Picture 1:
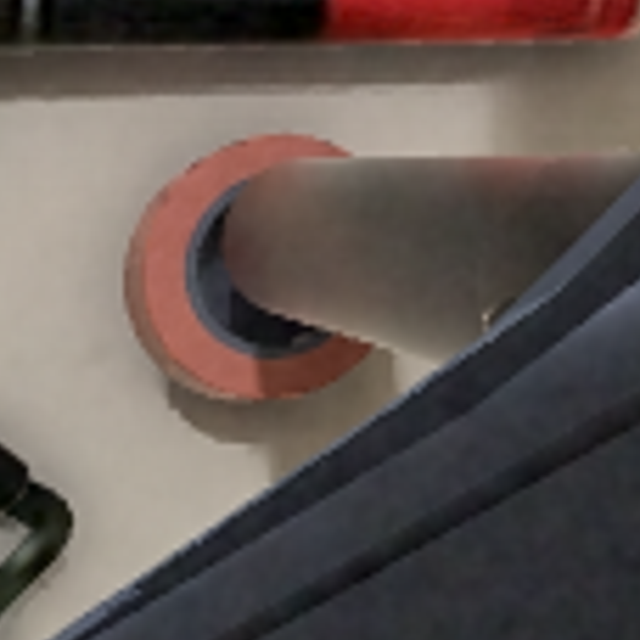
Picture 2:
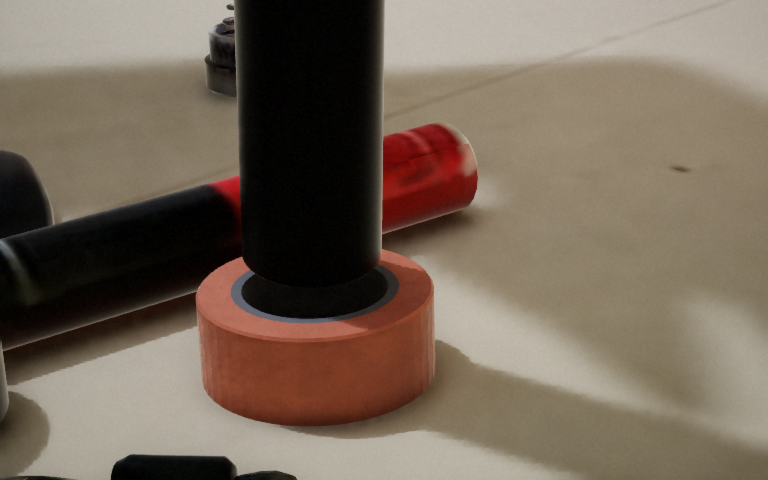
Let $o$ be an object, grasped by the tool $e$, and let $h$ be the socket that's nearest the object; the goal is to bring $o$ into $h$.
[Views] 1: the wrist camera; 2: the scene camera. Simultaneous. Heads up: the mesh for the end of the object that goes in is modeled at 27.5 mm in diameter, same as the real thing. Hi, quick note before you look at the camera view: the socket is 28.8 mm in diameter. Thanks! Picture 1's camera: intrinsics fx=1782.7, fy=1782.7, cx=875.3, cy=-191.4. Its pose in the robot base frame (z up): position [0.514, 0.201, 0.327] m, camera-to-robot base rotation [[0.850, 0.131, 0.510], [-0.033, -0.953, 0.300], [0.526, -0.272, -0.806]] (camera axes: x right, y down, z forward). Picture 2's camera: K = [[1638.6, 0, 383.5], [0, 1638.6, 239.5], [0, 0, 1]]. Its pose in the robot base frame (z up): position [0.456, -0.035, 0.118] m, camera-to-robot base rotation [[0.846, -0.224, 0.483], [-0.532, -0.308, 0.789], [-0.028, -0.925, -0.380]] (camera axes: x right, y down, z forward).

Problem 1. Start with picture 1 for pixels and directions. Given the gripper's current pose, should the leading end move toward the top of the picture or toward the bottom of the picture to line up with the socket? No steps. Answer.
Down
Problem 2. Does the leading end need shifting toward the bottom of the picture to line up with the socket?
Yes
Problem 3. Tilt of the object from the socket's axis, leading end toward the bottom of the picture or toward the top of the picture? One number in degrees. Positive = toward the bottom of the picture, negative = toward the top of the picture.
-6
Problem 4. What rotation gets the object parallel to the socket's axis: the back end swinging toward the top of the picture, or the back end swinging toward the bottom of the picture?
Up
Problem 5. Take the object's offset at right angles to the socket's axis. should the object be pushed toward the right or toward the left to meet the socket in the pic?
toward the left
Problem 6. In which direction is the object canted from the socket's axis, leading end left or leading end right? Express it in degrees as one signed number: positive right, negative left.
1
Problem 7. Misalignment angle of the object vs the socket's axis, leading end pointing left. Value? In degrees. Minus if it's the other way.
-1
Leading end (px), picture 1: (301, 235)
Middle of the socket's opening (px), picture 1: (280, 263)
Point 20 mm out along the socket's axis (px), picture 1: (309, 255)
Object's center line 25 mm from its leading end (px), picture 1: (336, 240)
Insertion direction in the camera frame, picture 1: [-0.53, 0.27, 0.81]
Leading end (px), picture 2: (312, 254)
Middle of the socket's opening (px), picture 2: (314, 287)
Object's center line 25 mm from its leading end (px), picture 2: (310, 139)
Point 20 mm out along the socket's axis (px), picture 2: (310, 192)
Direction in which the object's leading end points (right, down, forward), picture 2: [-0.01, 0.88, 0.48]
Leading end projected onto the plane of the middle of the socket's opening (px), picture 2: (313, 277)
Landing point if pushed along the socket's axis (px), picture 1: (294, 237)
